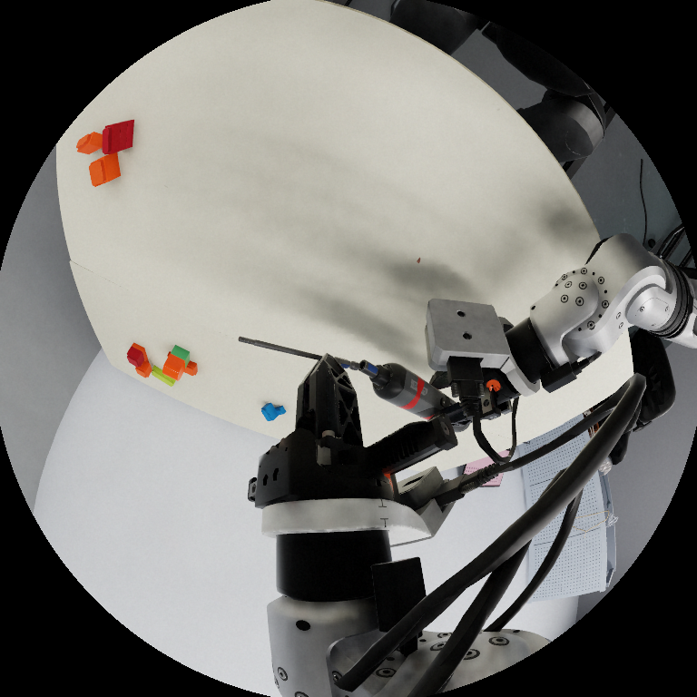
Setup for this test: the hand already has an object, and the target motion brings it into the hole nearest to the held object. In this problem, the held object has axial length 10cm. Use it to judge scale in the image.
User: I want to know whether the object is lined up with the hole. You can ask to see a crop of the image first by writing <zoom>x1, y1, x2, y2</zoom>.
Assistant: <zoom>310, 310, 410, 410</zoom>
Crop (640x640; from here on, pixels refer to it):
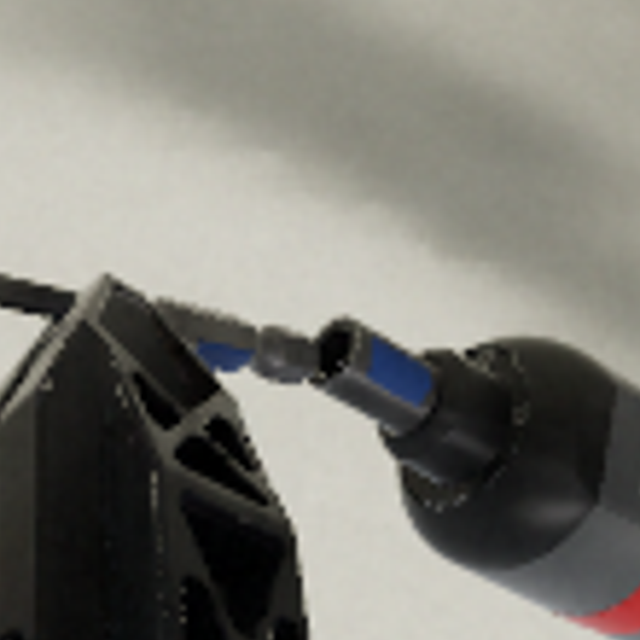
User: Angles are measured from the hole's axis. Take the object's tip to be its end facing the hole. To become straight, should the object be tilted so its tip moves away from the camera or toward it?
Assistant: It should be tilted so its tip moves toward the camera.
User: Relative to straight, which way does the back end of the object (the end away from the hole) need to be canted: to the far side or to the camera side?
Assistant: Far side
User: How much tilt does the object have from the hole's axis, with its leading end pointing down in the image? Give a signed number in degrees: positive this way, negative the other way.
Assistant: -11
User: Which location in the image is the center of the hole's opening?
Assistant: (330, 351)
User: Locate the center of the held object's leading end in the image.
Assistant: (302, 359)
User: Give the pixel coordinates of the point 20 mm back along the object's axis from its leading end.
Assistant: (192, 334)
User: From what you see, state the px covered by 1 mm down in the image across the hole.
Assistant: 7.9
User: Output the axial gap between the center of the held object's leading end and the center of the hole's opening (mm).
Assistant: 3
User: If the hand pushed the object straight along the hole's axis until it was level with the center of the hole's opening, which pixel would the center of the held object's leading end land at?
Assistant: (321, 370)
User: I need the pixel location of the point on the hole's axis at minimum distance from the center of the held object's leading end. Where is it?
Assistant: (311, 340)
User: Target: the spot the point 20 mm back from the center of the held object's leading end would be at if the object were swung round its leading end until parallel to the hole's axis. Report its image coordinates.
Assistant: (179, 290)
